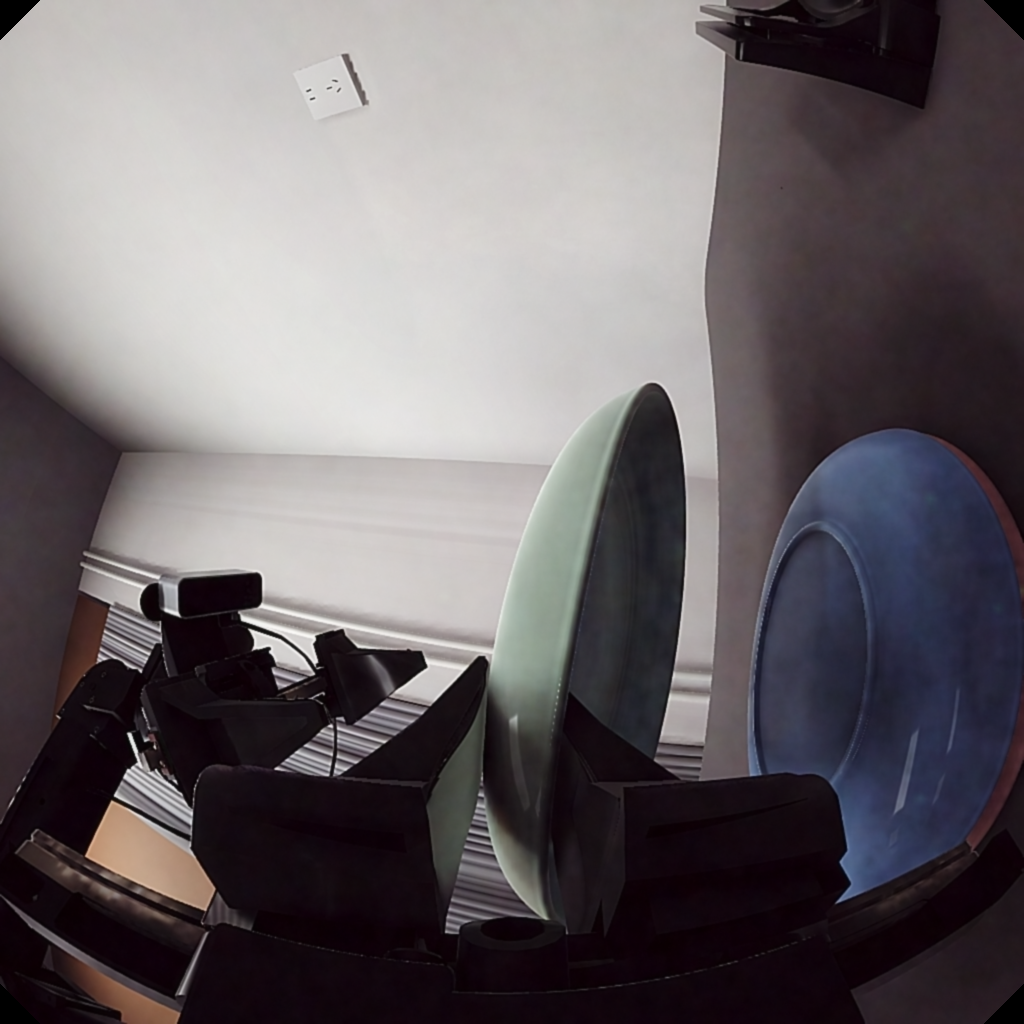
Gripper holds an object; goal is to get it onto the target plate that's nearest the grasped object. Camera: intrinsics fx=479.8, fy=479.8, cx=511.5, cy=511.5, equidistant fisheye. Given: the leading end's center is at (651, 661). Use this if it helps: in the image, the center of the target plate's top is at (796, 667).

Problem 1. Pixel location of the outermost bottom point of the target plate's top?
(777, 807)
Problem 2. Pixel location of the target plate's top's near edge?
(868, 667)
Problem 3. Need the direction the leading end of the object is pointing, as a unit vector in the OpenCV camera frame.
[0.89, 0.06, -0.45]
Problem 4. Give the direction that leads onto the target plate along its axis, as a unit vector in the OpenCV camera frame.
[0.97, 0.08, -0.22]
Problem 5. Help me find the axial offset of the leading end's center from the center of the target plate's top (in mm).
63 mm
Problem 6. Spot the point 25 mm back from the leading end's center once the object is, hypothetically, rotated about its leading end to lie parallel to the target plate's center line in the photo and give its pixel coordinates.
(584, 655)
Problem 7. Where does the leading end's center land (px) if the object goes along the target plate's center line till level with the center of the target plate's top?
(808, 669)
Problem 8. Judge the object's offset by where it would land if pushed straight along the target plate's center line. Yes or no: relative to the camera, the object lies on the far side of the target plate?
No
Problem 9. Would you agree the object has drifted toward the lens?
Yes
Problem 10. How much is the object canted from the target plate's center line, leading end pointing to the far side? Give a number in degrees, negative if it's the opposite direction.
-14
